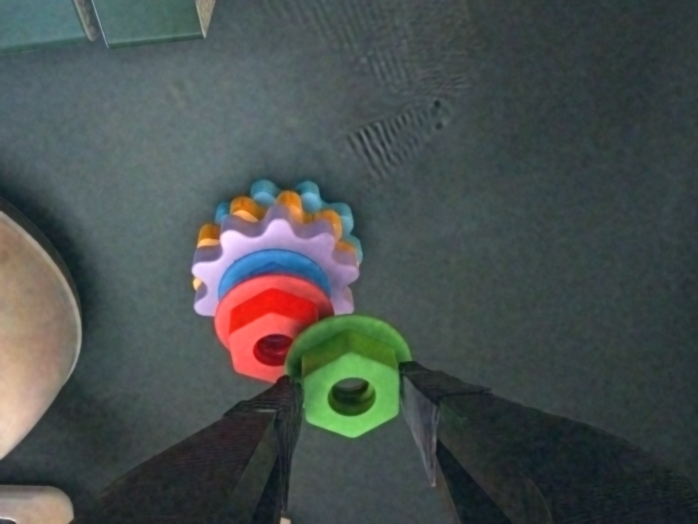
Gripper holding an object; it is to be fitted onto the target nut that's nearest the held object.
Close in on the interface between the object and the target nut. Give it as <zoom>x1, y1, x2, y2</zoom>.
<zoom>130, 174, 480, 524</zoom>
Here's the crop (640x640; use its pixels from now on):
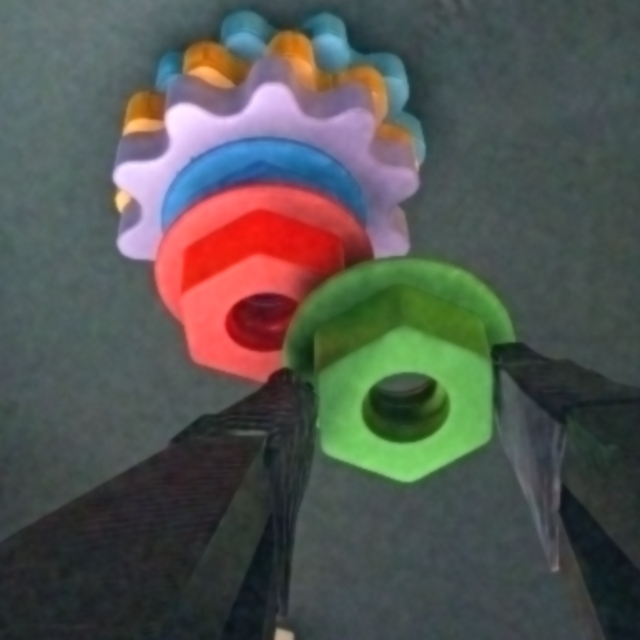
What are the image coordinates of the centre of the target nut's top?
[266, 324]
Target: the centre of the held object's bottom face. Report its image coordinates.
[398, 352]
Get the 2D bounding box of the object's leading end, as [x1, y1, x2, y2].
[282, 252, 513, 442]
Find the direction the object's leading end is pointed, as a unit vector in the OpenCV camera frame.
[-0.08, -0.44, 0.90]
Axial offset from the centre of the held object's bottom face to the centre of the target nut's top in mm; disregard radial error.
4.7 mm
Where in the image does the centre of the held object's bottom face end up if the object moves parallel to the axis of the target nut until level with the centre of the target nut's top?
[395, 329]
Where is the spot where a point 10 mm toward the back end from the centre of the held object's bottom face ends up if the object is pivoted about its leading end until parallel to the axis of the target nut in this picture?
[406, 404]
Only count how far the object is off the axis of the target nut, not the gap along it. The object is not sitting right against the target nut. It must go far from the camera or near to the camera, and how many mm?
Near to the camera, by 3.3 mm.
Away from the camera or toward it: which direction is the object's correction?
Toward the camera.
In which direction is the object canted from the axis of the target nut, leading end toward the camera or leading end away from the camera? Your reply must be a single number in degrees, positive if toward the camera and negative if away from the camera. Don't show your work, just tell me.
-11
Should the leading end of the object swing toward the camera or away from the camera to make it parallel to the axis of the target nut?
Toward
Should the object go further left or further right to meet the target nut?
left
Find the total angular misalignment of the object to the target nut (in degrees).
11°
